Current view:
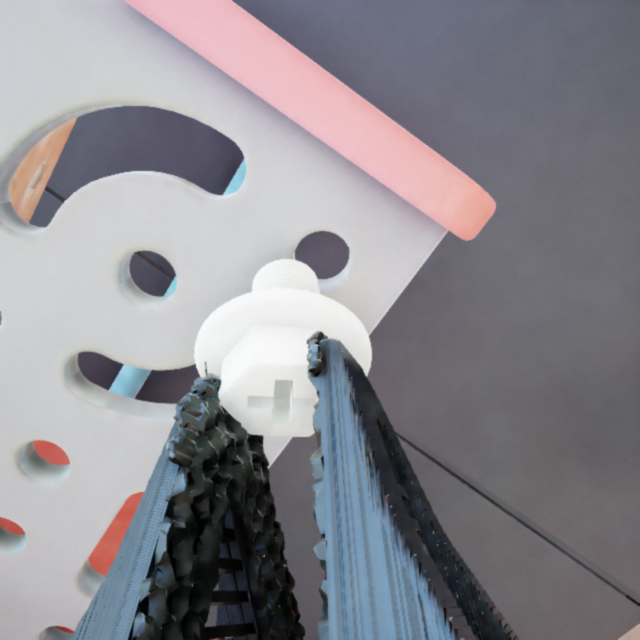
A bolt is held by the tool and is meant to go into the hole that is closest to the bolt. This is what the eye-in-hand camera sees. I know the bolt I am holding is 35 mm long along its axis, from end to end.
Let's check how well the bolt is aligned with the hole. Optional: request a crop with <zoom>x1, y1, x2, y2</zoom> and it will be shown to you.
<zoom>140, 190, 400, 450</zoom>
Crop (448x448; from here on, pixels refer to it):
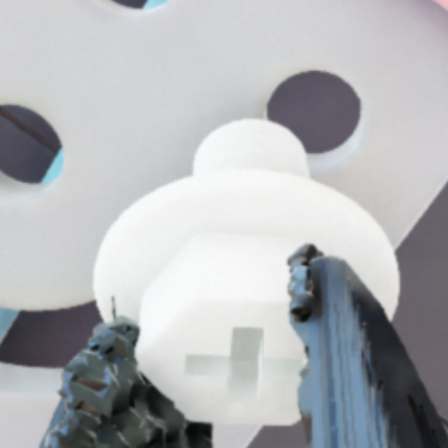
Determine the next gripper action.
Tilt the bolt's back end 22.2° up in the image, pivoting on its leading end. Move the bolt 8.1 mm right. Then guide it straight in.
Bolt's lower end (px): (253, 154)
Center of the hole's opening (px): (314, 121)
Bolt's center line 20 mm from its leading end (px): (250, 260)
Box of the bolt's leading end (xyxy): [201, 112, 304, 193]
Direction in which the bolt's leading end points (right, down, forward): [-0.03, -0.68, 0.74]
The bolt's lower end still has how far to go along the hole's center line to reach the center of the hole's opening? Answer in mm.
Can't tell exactly from nearly end-on: about 14 to 29 mm. A look from the side would help.
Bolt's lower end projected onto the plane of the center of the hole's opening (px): (261, 122)
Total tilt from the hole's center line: 22.3°
